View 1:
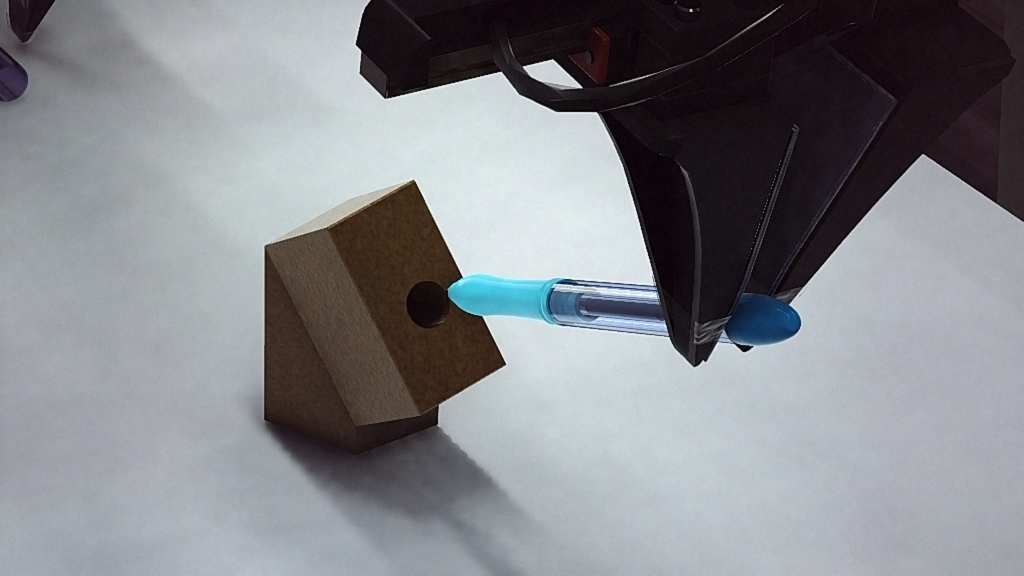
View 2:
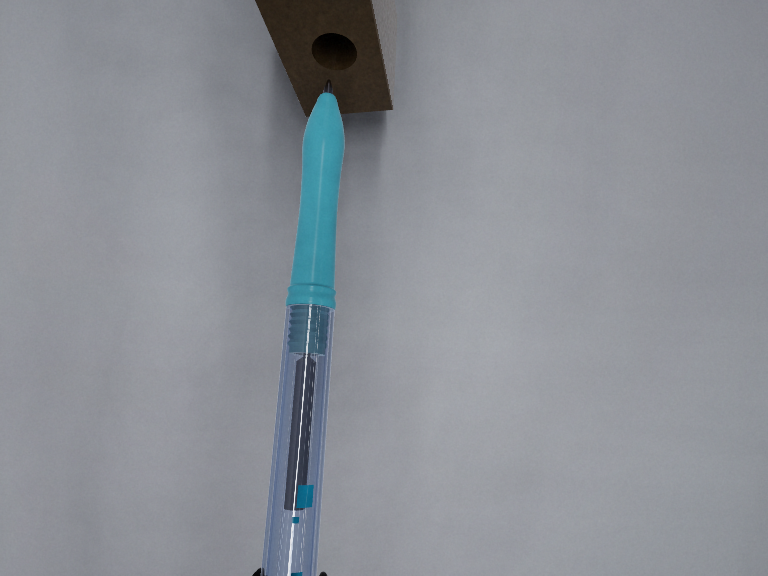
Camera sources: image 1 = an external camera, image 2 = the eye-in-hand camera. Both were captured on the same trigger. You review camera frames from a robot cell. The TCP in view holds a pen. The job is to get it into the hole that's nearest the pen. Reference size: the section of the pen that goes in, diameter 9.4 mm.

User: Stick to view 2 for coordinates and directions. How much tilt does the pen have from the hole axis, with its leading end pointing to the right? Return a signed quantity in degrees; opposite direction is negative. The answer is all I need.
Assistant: -1

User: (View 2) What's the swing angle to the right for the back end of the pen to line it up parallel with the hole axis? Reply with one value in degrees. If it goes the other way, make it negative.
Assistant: -1

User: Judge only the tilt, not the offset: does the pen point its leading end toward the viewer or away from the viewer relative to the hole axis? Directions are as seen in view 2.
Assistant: Toward

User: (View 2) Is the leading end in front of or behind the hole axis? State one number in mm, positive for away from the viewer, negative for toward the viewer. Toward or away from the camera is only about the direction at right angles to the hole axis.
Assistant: -2.1

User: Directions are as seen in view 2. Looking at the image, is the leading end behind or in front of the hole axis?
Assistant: In front

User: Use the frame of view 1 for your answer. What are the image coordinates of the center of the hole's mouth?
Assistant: x=428, y=304

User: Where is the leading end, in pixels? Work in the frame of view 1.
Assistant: x=445, y=291

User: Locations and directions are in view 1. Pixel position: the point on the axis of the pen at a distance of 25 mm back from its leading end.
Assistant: x=498, y=296

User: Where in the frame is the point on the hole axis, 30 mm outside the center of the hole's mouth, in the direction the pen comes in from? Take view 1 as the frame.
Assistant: x=485, y=291

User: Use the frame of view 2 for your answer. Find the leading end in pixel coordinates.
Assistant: x=329, y=79

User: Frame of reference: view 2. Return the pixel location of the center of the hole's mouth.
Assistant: x=334, y=52

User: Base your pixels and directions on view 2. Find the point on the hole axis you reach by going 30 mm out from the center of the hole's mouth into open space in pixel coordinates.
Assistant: x=323, y=152

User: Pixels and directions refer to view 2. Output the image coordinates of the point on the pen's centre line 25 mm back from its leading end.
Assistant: x=321, y=177

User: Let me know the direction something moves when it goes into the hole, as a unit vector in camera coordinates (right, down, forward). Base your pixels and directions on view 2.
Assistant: [0.04, -0.93, 0.37]

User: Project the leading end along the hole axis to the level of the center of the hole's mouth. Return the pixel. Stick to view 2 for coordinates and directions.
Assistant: x=332, y=45

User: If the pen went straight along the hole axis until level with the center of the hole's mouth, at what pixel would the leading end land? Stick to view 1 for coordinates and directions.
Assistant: x=424, y=296

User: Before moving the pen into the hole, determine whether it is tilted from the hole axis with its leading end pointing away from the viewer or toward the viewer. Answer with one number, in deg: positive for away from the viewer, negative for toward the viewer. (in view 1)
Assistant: -1

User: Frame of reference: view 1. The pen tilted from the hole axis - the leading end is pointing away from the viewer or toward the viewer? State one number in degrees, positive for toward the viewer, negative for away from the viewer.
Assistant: 1
